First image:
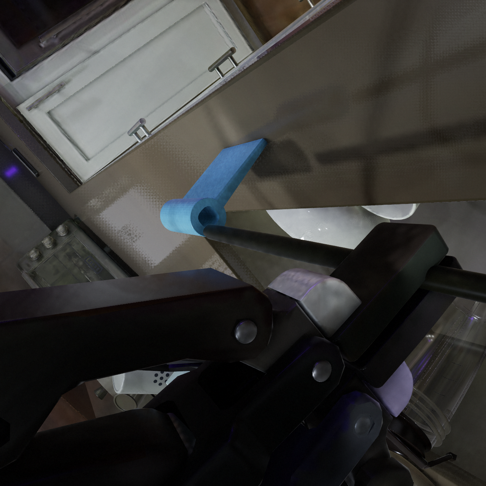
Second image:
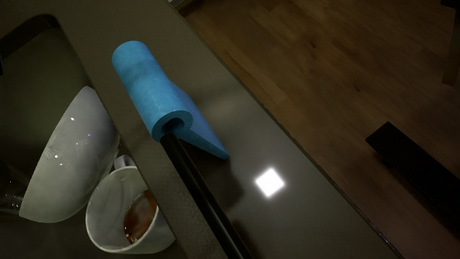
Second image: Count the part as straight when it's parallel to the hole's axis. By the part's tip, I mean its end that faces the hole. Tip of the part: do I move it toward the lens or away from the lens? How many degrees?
Toward the lens, 3°

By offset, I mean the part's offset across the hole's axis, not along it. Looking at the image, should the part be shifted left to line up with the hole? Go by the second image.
No

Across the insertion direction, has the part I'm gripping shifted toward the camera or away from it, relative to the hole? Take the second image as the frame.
It has shifted toward the camera.

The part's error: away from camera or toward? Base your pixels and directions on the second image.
Toward the camera.
